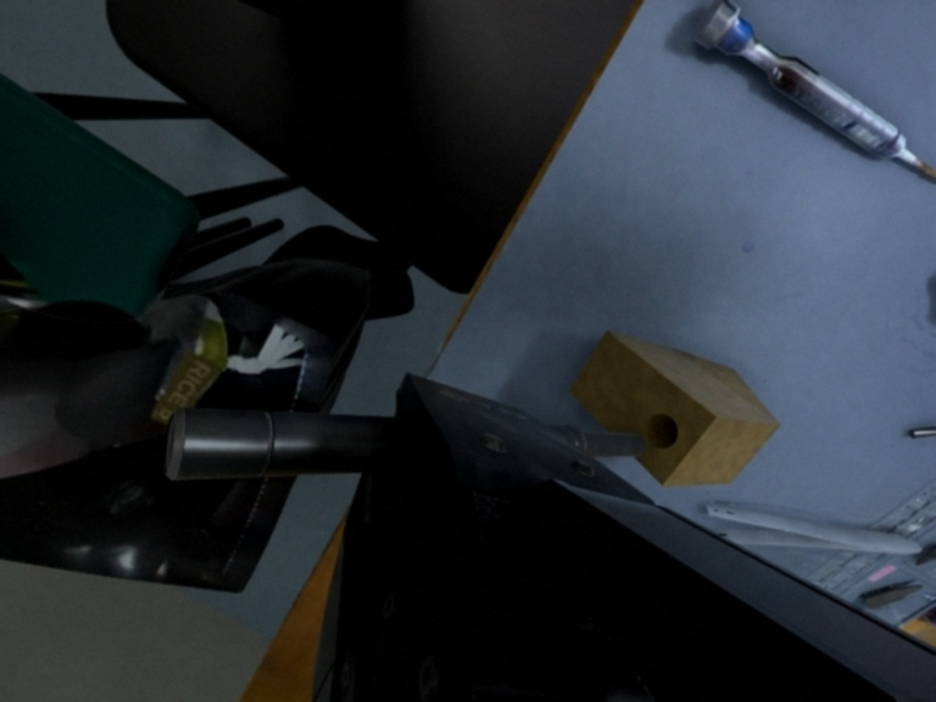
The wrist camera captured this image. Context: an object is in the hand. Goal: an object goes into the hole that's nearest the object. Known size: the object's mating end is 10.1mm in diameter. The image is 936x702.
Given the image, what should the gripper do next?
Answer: Shift the object 4.6 mm toward the top of the picture and 0.7 mm away from the viewer. Then guide it straight in.
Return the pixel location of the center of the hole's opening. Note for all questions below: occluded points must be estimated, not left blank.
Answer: (661, 431)
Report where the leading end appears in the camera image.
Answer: (637, 445)
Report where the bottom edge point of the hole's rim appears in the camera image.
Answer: (661, 449)
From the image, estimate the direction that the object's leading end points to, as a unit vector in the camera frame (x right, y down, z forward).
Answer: [0.78, 0.12, 0.62]
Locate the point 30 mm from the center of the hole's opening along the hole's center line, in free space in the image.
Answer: (602, 426)
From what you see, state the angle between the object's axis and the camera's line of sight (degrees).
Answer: 32
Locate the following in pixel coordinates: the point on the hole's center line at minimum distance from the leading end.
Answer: (636, 429)
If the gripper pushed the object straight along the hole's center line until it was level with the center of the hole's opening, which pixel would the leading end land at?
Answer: (663, 446)
